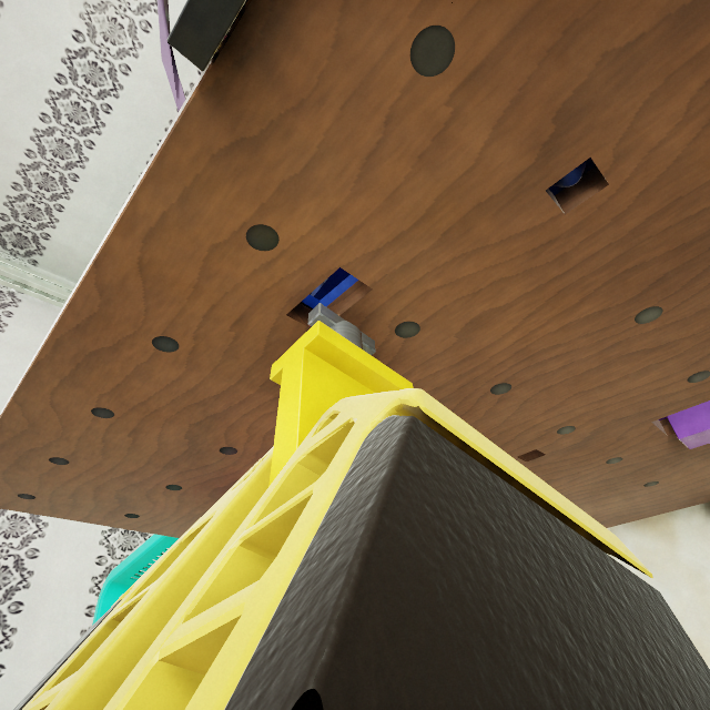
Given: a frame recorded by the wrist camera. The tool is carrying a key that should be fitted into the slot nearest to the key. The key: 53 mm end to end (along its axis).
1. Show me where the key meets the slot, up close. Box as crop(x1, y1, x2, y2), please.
crop(210, 190, 460, 440)
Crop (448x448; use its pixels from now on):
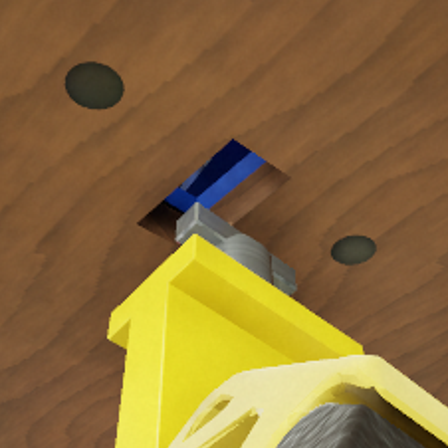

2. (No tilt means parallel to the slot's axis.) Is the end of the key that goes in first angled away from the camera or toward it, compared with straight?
away

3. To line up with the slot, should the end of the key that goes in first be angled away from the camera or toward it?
toward

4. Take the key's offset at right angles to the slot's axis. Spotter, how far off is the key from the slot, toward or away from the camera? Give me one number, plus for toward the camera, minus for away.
-4 mm
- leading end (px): [237, 246]
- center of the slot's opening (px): [211, 201]
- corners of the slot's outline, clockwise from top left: [137, 223], [233, 139], [290, 177], [193, 253]
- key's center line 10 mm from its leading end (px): [239, 300]
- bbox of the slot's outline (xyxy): [137, 139, 290, 253]
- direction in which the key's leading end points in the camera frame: [-0.04, -0.66, 0.75]
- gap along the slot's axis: 4 mm
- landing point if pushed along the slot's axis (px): [236, 223]
